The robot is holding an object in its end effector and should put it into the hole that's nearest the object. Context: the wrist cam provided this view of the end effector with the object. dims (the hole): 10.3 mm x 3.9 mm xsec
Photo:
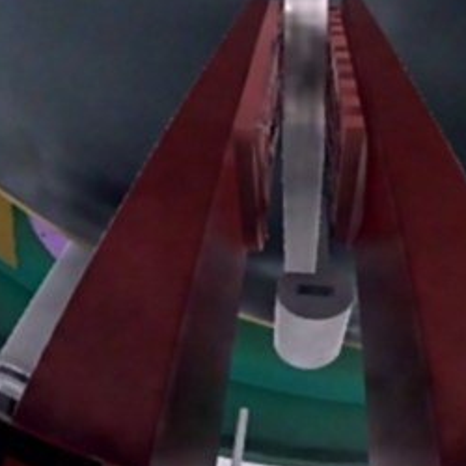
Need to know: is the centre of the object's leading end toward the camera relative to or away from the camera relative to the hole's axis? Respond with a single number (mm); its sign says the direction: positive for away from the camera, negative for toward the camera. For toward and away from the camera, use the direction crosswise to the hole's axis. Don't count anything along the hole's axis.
-2.9
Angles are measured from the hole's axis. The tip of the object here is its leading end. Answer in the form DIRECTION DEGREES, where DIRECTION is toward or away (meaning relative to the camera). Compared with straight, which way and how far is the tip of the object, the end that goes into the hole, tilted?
away 2
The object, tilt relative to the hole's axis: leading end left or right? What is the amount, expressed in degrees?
right, 2 degrees
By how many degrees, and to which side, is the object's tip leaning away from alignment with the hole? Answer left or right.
2 degrees, right
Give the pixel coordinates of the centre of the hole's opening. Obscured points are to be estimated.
(315, 290)
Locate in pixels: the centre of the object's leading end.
(300, 269)
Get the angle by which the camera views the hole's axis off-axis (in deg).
39 degrees
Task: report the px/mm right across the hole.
3.3
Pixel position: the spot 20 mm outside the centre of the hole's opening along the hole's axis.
(321, 247)
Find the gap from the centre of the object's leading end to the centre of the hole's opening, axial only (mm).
12.6 mm
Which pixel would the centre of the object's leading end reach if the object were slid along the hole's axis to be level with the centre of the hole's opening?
(297, 295)
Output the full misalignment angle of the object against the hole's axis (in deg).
2 degrees
